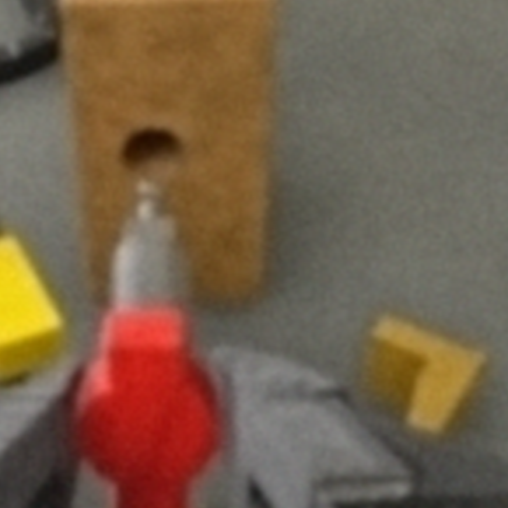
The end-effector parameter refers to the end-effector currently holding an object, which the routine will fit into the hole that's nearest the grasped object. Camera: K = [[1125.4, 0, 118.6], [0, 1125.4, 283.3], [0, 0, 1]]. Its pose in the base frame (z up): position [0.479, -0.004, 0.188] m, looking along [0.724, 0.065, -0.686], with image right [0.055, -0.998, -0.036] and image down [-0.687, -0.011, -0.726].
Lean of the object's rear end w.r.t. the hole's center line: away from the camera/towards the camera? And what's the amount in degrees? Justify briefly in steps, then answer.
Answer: If it were straight, the object would be seen about 39° from end-on
It's seen about 27° from end-on
Its rear end leans 39 - 27 = 12° towards the camera, so its leading end points away from the camera
Final answer: 12° towards

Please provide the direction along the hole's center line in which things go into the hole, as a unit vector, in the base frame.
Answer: [1.00, 0.03, 0.00]

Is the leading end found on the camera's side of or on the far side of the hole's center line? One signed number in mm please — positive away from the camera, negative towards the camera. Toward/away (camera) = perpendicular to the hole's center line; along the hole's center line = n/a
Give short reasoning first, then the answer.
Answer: Leading end at (151, 199), hole at (153, 154)
Gap along the axis ≈ 17.2 mm
Pushed straight in, it lands at (151, 146)
Its miss has a component of 7.9 px towards the camera
Scale that way ≈ 3.87 px/mm
Offset = 7.9 / 3.87 = 2.0 mm
Final answer: -2.0

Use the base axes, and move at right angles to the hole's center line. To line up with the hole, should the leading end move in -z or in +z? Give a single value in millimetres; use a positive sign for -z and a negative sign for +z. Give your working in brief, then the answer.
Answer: Move right ≈ 0.4 mm, along [0.03, -1.00, -0.02]
Move away from the camera ≈ 2.0 mm, along [0.00, 0.02, -1.00]
z: 0.4 × -0.02 + 2.0 × -1.0 = -2.0 mm
Final answer: 2.0

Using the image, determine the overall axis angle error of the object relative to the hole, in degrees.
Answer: 12
